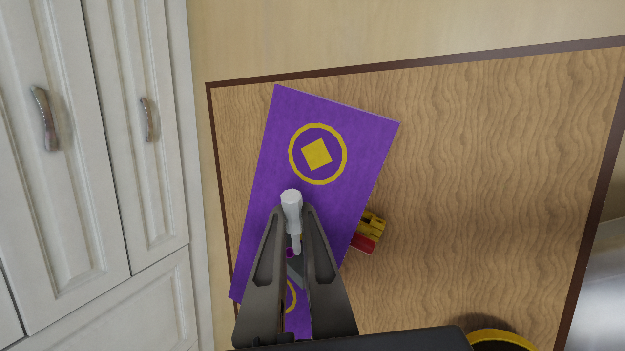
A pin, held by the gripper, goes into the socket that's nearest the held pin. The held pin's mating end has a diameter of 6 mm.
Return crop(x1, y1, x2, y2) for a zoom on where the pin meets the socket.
crop(250, 200, 350, 300)
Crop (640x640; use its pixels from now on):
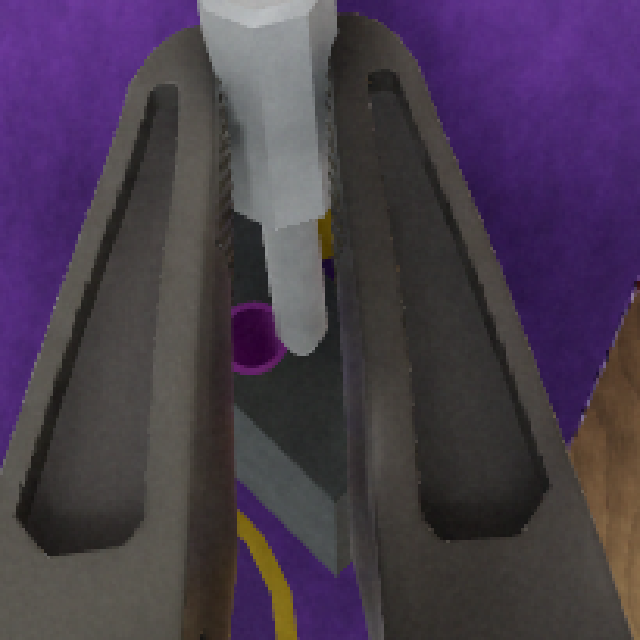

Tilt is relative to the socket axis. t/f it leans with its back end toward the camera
false

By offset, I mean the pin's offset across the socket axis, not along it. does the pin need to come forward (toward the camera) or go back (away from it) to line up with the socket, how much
back, 6 mm

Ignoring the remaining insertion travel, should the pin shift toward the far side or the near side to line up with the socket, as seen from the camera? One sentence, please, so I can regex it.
It should shift toward the far side.

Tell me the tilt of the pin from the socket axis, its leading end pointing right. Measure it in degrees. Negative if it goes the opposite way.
1

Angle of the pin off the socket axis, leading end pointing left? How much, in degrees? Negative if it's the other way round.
-1

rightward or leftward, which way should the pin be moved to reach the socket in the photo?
leftward
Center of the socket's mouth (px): (252, 337)
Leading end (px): (303, 344)
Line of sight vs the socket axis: 20°
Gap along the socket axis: 0.013 m
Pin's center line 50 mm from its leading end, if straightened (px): (290, 152)
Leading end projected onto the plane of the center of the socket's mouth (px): (305, 381)
